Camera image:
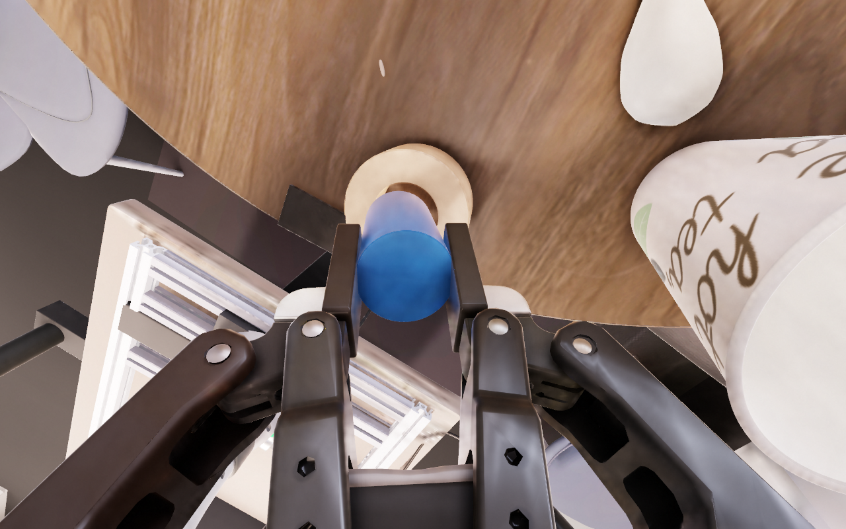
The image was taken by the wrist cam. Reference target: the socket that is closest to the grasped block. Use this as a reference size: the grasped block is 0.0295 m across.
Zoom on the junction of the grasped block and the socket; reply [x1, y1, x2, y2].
[280, 110, 470, 300]
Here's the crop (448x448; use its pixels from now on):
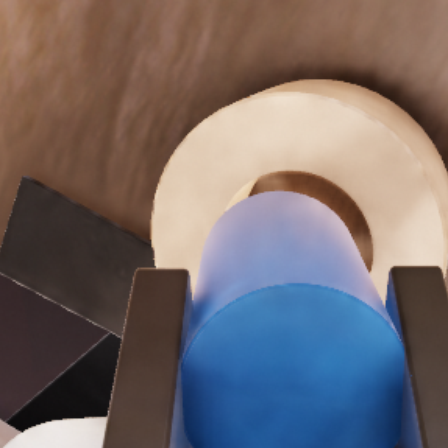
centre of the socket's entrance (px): (294, 250)
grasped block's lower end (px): (280, 268)
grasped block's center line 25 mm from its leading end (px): (285, 310)
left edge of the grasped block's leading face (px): (200, 270)
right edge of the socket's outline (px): (373, 254)
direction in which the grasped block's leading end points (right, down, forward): [-0.10, -0.37, 0.92]
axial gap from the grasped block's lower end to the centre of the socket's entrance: 12.4 mm
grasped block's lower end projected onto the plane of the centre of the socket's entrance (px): (294, 251)
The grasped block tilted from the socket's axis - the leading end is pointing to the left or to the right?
left
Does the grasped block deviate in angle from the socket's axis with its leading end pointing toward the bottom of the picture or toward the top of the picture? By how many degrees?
down, 1°
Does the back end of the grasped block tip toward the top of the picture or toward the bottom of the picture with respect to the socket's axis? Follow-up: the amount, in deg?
up, 1°
